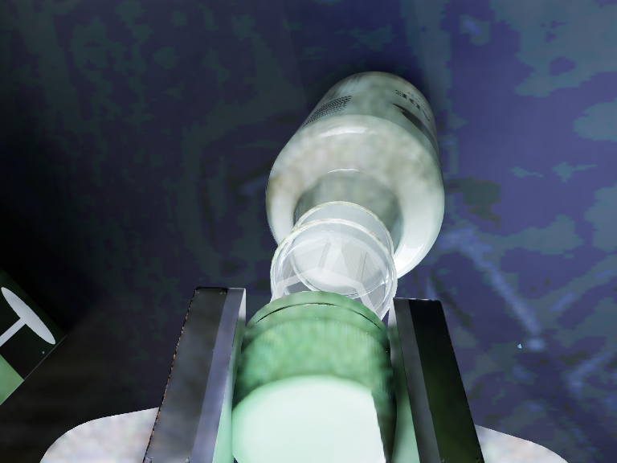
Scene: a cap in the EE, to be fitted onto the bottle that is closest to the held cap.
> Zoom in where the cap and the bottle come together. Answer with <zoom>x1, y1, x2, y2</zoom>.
<zoom>180, 153, 490, 463</zoom>
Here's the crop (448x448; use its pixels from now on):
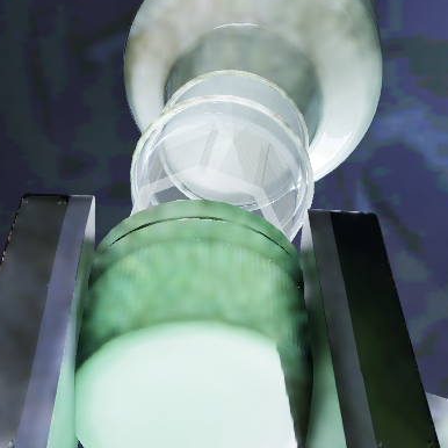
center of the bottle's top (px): (204, 242)
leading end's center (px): (196, 289)
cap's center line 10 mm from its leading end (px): (194, 351)
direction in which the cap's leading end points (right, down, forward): [0.03, -0.49, 0.87]
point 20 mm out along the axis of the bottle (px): (179, 332)
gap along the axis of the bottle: 10.1 mm
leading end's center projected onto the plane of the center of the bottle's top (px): (207, 247)
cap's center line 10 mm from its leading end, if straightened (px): (183, 338)

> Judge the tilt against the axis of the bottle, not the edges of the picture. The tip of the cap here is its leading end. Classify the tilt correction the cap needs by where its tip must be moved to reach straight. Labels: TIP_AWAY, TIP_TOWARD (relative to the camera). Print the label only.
TIP_AWAY

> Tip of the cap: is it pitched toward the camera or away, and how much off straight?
Toward, 8°

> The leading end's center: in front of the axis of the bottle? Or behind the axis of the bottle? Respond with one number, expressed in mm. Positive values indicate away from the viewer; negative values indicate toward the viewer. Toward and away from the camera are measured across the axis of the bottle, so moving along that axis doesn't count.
0.5

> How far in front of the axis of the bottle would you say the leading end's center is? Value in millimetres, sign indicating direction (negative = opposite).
-0.5
